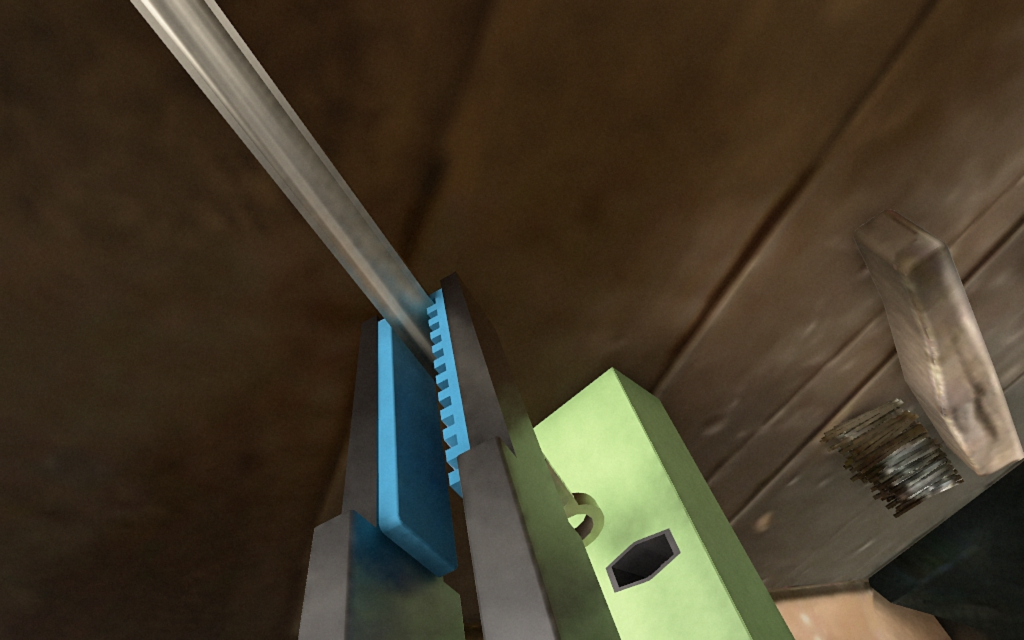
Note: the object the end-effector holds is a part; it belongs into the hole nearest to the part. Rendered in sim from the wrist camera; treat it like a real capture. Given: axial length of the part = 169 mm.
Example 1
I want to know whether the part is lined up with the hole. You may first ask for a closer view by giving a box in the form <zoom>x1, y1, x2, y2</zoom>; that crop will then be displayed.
<zoom>520, 450, 710, 640</zoom>
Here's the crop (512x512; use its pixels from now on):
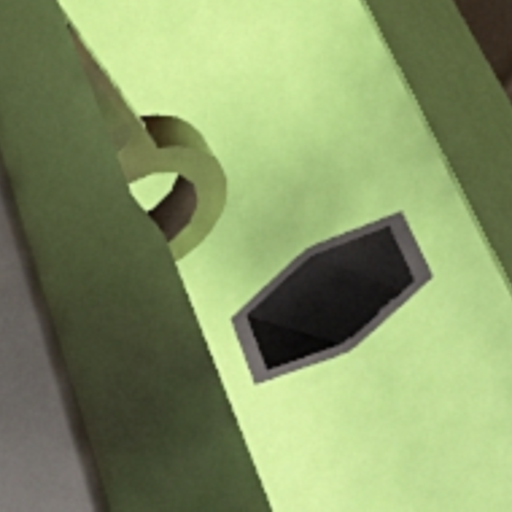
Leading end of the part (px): (173, 241)
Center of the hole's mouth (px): (327, 298)
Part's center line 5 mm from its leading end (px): (153, 215)
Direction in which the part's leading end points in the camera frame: [0.46, 0.72, 0.53]
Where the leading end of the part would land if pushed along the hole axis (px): (266, 273)
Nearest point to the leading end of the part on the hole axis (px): (235, 267)
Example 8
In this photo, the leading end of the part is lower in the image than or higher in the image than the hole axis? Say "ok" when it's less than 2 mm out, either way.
ok
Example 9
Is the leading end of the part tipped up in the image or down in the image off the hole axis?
Down
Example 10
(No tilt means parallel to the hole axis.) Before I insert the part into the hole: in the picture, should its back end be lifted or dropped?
Dropped
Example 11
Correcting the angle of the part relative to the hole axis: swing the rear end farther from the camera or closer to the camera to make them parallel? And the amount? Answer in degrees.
Farther, 5.4 degrees
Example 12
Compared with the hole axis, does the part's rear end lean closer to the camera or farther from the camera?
Closer
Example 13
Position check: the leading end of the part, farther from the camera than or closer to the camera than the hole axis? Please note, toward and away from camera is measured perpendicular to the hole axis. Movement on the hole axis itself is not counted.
Farther
